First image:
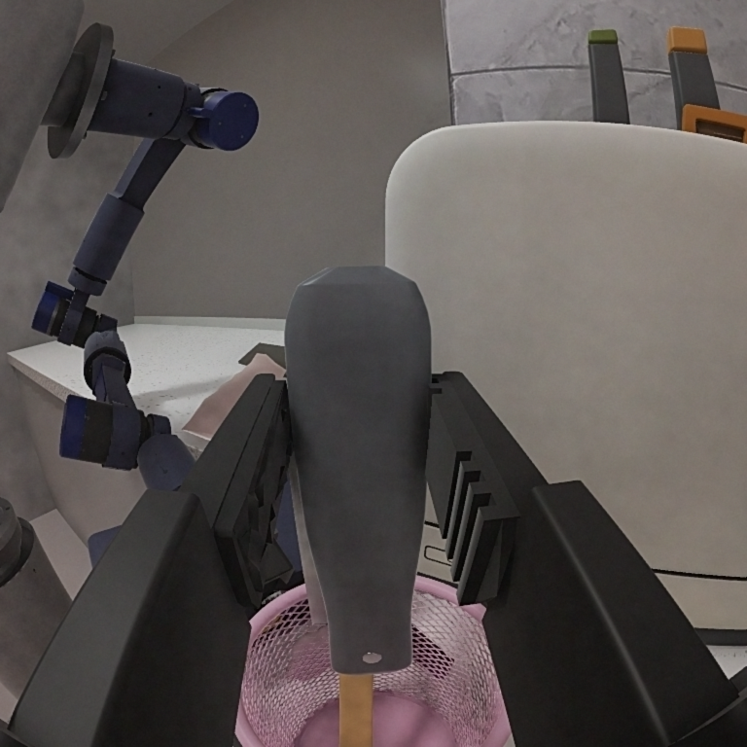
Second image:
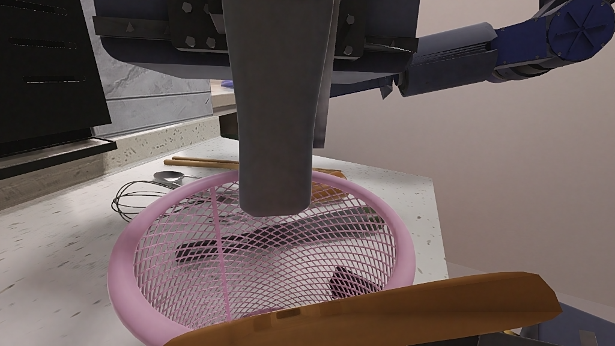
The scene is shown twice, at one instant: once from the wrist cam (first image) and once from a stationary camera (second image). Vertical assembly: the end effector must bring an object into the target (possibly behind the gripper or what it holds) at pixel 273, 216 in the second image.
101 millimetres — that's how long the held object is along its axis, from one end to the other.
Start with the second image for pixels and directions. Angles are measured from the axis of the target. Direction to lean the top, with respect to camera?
Away from the camera.

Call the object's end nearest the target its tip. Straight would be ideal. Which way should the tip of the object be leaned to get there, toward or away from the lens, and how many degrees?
Toward the lens, 3°
